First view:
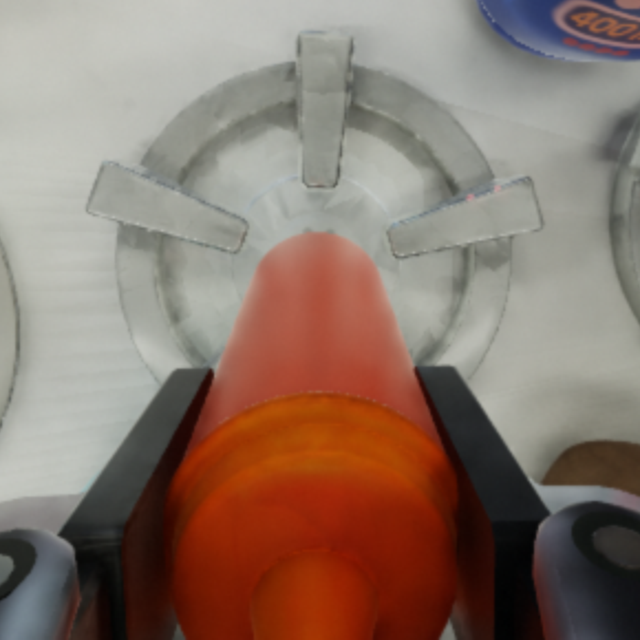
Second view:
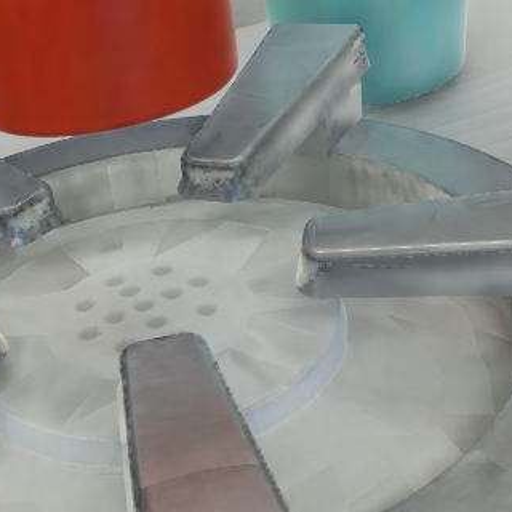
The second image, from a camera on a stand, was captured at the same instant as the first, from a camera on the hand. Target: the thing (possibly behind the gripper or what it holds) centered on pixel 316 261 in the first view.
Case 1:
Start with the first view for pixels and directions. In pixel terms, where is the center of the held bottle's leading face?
(316, 296)
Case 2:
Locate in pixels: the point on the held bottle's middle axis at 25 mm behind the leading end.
(316, 331)
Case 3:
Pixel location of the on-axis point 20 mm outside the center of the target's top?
(317, 270)
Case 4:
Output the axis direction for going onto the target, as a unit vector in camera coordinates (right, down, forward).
[-0.04, -0.02, 1.00]
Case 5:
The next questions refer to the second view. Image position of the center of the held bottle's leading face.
(107, 91)
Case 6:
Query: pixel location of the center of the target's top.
(144, 302)
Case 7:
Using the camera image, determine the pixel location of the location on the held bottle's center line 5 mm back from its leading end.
(101, 55)
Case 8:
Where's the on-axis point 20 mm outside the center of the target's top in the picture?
(124, 182)
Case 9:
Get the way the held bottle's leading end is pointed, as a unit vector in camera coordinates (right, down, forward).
[0.20, 0.85, 0.49]
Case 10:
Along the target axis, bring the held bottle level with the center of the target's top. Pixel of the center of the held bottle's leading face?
(139, 284)
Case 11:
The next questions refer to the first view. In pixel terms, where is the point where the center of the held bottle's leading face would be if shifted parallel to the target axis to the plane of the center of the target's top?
(315, 276)
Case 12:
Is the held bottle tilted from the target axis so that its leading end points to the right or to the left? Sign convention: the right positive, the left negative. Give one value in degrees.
1
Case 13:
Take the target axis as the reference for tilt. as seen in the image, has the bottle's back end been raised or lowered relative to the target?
it's been lowered.
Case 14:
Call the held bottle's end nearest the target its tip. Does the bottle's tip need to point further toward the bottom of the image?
Yes
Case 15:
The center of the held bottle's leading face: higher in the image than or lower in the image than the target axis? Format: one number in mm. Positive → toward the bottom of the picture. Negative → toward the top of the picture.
5
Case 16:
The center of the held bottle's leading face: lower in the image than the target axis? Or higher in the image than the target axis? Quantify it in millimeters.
5 mm lower
